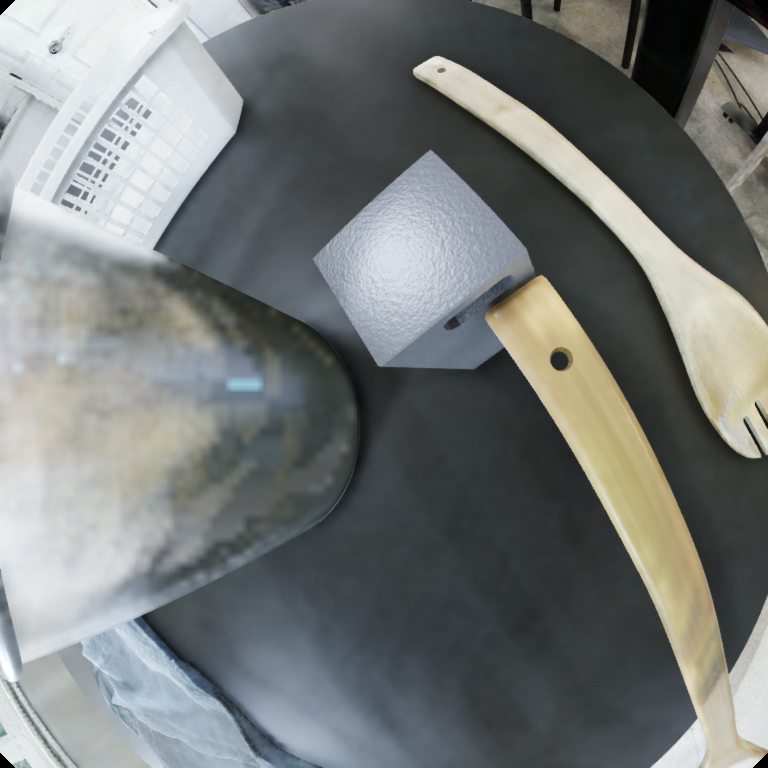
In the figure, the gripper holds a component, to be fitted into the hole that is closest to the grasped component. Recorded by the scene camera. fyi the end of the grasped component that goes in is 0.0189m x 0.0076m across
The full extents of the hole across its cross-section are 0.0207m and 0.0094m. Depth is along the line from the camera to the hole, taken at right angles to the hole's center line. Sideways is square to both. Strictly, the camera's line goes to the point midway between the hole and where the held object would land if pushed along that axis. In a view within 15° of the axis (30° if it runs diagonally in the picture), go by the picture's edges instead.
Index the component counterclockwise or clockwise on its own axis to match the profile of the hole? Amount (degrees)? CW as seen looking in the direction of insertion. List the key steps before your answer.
Across its leading end, its midline runs from (482, 315) to (541, 274)
Matched to the hole, that would run from (483, 316) to (541, 272)
So it's rolled about 9° clockwise
So: 9° counterclockwise
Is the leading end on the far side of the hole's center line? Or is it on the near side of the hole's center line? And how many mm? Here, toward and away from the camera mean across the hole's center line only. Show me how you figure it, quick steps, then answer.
Leading end at (512, 294), hole at (479, 303)
Gap along the axis ≈ 1.1 mm
Pushed straight in, it lands at (509, 291)
Its miss has a component of 8.0 px to the far side
Scale that way ≈ 1.11 px/mm
Offset = 8.0 / 1.11 = 7.2 mm
So: 7.2 mm to the far side
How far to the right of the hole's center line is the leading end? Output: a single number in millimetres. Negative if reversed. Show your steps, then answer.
Leading end at (512, 294), hole at (479, 303)
Gap along the axis ≈ 1.1 mm
Pushed straight in, it lands at (509, 291)
Its miss has a component of 31.5 px right
Scale that way ≈ 4.05 px/mm
Offset = 31.5 / 4.05 = 7.8 mm
So: 7.8
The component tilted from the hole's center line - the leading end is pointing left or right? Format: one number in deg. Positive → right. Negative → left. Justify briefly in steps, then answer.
Leading end at (512, 294)
50 mm back along its center line: (621, 464)
If it were straight, that would be at (622, 464)
The difference has a component of 0.8 px left
At about 4.05 px/mm, that's 0.8 / 4.05 = 0.2 mm
Its back end leans asin(0.2 / 50) = 0° that way
So: 0
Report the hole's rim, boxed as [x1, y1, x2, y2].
[444, 275, 514, 329]
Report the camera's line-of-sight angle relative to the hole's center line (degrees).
74
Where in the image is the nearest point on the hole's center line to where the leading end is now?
(482, 307)
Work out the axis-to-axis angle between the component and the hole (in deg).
0
